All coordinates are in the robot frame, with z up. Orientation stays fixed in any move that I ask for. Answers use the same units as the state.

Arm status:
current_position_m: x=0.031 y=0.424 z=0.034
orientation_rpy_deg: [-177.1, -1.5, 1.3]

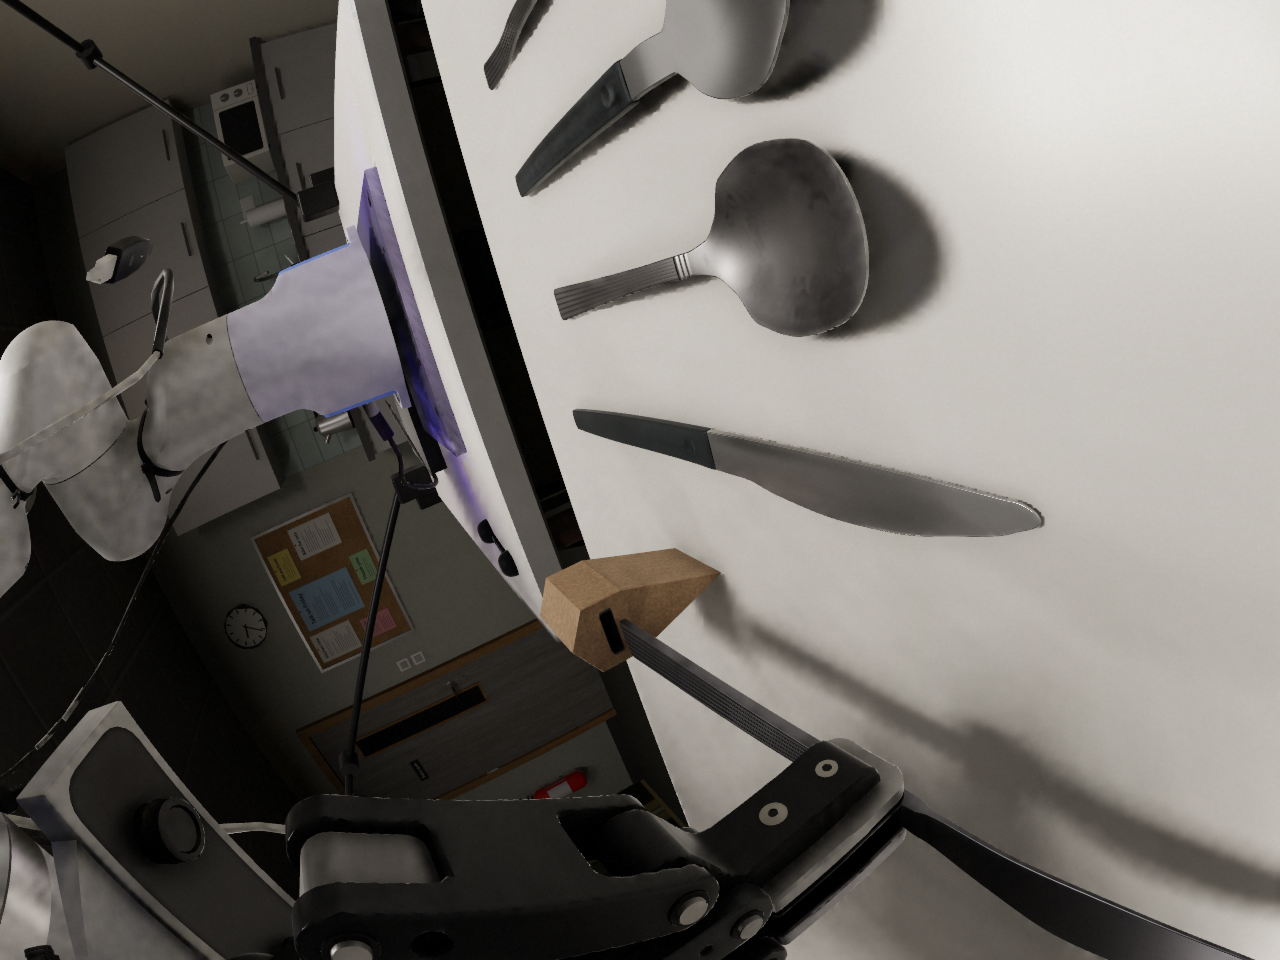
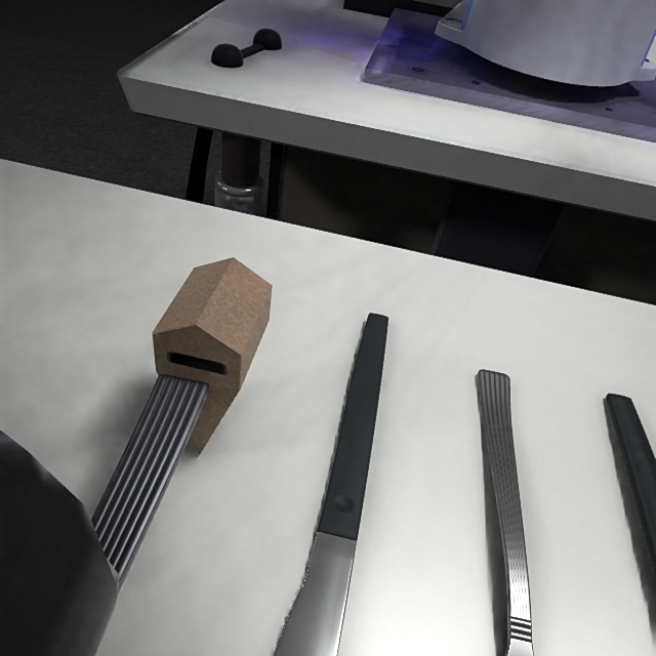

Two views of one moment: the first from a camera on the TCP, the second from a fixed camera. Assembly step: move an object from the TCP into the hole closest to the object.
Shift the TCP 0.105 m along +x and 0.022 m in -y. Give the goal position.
x=0.136 y=0.402 z=0.034
